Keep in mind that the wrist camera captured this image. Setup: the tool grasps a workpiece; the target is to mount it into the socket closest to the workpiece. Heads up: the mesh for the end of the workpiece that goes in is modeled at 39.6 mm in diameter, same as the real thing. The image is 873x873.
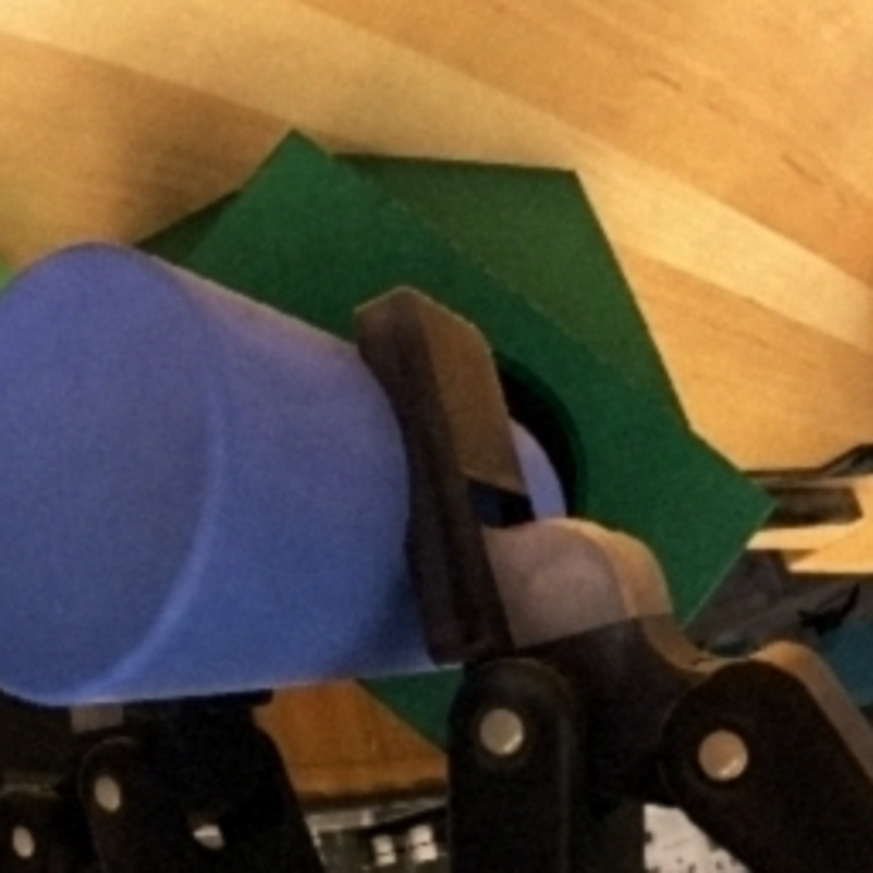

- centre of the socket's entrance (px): [450, 482]
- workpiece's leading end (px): [442, 532]
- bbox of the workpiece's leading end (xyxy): [331, 401, 568, 667]
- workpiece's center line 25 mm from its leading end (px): [354, 516]
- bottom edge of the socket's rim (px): [450, 623]
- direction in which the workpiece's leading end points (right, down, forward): [0.54, 0.22, 0.81]

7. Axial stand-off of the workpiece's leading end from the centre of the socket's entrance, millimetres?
Unclear when looking along the axis: probably 0 to 13 mm. A look from the side would settle it.
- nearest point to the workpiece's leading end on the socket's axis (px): [449, 480]
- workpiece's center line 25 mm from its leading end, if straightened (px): [440, 536]

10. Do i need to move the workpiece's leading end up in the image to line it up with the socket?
yes

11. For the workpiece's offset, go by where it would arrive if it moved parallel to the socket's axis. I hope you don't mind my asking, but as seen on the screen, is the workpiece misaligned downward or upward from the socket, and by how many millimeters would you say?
Downward, 7.8 mm

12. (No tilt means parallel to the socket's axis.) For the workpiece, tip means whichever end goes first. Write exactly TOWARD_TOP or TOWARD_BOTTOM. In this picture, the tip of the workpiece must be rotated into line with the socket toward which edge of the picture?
TOWARD_TOP

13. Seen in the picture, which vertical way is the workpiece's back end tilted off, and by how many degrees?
Up, 6°

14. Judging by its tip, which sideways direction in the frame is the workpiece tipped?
Right
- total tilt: 26°
